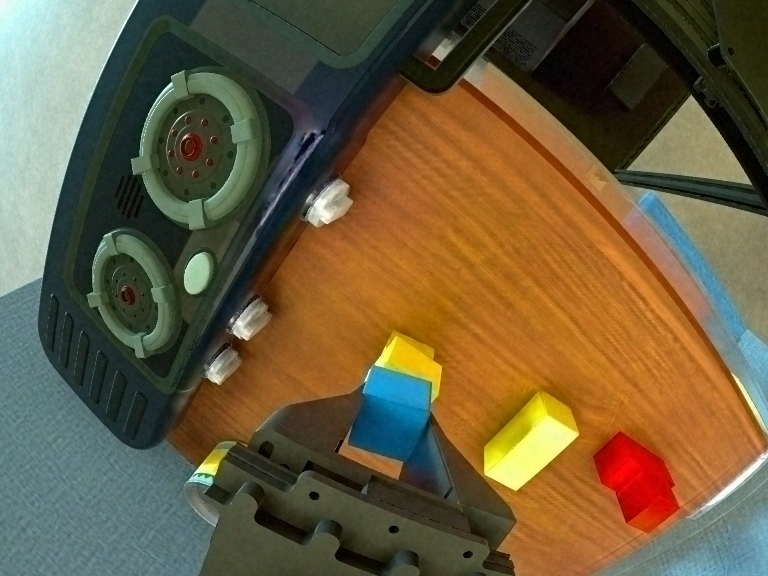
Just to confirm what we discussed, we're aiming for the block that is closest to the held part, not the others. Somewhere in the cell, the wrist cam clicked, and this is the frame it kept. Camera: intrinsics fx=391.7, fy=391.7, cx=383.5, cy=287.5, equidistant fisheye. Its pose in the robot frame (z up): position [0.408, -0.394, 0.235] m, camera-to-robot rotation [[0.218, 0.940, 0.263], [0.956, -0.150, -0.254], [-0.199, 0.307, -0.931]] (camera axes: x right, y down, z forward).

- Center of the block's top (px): (396, 397)
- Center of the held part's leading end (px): (394, 397)
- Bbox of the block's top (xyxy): [355, 359, 439, 430]
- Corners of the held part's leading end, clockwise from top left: (372, 363), (432, 381), (415, 429), (358, 412)
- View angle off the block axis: 35°
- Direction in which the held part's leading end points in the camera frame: [0.14, -0.22, 0.97]
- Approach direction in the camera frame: [0.20, -0.31, 0.93]
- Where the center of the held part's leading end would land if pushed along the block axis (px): (395, 394)
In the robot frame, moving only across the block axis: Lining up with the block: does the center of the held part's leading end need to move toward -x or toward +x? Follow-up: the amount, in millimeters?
2.0 mm +x
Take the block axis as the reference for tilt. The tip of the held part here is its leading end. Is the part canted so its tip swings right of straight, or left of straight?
Left
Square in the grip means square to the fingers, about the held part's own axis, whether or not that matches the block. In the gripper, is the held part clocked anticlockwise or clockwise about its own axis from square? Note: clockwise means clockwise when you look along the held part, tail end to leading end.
Anticlockwise
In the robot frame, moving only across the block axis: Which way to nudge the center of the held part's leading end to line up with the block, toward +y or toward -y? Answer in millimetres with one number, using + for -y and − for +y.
-0.1
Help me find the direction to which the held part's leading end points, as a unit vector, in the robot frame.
[0.08, -0.08, -0.99]
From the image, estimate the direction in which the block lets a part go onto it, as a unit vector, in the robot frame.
[0.00, 0.00, -1.00]
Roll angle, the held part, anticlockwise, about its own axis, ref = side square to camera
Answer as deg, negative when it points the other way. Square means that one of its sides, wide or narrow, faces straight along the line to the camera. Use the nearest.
-4
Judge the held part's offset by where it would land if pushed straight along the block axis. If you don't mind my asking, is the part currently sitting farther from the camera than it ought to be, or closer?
closer
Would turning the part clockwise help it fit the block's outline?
Yes.
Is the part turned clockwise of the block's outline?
No.
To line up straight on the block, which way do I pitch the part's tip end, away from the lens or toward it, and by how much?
Toward the lens, 6°
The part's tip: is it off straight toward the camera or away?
Away, by 6°.
